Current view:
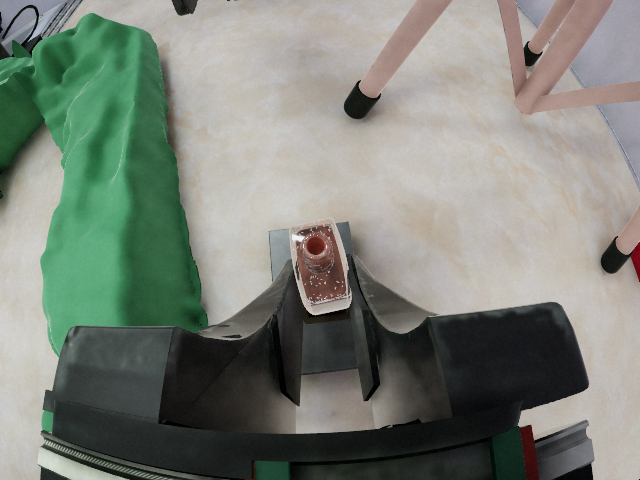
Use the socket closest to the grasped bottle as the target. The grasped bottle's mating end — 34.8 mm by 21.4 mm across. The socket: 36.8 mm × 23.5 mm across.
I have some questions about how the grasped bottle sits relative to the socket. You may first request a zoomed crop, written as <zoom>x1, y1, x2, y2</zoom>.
<zoom>220, 220, 370, 370</zoom>
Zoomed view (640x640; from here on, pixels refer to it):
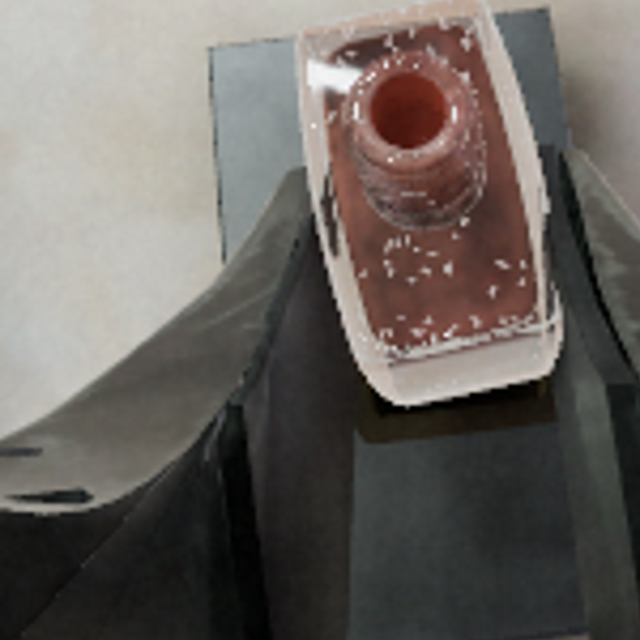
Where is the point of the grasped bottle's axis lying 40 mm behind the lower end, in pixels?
(412, 129)
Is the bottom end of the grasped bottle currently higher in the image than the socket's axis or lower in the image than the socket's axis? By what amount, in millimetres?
lower, 2 mm
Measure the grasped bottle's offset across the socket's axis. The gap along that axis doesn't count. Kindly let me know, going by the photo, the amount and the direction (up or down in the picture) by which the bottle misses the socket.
Down, 2 mm
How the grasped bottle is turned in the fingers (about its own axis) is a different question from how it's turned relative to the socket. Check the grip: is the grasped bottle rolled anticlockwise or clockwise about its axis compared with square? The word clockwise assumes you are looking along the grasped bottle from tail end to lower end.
anticlockwise
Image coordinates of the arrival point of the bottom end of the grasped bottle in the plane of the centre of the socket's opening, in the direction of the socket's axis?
(445, 271)
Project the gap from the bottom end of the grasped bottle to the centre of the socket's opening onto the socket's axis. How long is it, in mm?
Hard to tell when looking along the axis: probably 0 to 11 mm. A side view would settle it.
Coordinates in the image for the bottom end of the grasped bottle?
(444, 255)
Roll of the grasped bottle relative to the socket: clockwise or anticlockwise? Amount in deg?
anticlockwise, 5 degrees
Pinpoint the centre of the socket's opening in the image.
(441, 255)
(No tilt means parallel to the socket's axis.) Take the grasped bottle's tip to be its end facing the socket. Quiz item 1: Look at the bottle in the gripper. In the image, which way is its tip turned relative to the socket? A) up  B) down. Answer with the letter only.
B
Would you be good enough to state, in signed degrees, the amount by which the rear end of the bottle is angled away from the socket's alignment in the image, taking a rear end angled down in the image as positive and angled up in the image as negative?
-3°
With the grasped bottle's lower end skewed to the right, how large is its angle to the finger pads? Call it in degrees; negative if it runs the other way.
1
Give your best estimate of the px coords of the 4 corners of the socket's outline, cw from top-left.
(329, 122), (517, 100), (560, 394), (360, 419)
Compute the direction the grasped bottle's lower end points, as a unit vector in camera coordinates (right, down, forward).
[0.08, 0.39, 0.92]
